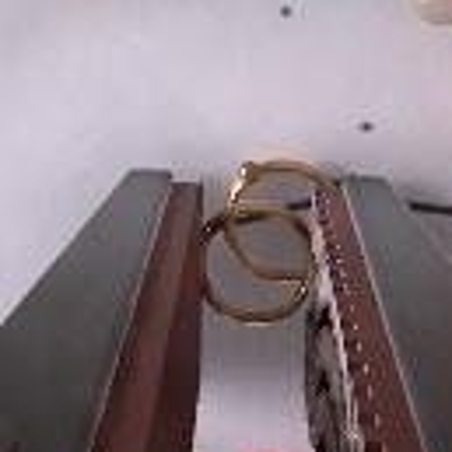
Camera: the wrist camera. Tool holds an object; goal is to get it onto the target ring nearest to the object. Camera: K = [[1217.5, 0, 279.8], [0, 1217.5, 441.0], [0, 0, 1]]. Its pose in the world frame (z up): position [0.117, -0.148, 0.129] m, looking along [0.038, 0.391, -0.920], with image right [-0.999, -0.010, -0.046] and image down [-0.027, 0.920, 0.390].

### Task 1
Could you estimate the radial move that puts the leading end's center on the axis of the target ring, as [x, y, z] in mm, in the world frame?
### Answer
[-2.1, -3.6, 0.0]

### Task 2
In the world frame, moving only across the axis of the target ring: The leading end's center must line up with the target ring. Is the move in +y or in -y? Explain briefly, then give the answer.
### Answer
Move right ≈ 2.2 mm, along [-1.00, -0.01, 0.00]
Move down in the image ≈ -3.6 mm, along [-0.01, 1.00, 0.00]
y: 2.2 × -0.01 + -3.6 × 1.0 = -3.6 mm
Answer: -y

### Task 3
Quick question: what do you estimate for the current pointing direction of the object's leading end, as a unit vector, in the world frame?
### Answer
[0.07, -0.01, -1.00]

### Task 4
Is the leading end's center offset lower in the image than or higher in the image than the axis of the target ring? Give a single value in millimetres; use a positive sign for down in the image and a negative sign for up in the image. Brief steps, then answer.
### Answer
Leading end at (259, 259), target ring at (281, 220)
Gap along the axis ≈ 1.6 mm
Pushed straight on, it lands at (260, 255)
Its miss has a component of 34.6 px down in the image
Scale that way ≈ 9.69 px/mm
Offset = 34.6 / 9.69 = 3.6 mm
Answer: 3.6

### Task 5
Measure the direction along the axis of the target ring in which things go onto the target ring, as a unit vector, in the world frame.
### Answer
[0.00, 0.00, -1.00]

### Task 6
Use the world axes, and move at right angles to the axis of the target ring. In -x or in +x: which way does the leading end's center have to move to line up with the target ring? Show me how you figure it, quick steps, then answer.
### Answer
Move right ≈ 2.2 mm, along [-1.00, -0.01, 0.00]
Move down in the image ≈ -3.6 mm, along [-0.01, 1.00, 0.00]
x: 2.2 × -1.0 + -3.6 × -0.01 = -2.2 mm
Answer: -x

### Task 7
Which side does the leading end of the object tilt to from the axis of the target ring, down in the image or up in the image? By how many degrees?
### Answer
Hard to tell from this view: somewhere between 7 deg up and 22 deg down. I'd look again from closer, or from another side.

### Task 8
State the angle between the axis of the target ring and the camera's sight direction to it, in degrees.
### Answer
13 deg

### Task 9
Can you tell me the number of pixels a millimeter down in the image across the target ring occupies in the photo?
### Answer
9.8

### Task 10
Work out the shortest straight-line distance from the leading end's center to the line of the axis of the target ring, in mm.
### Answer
4.2 mm
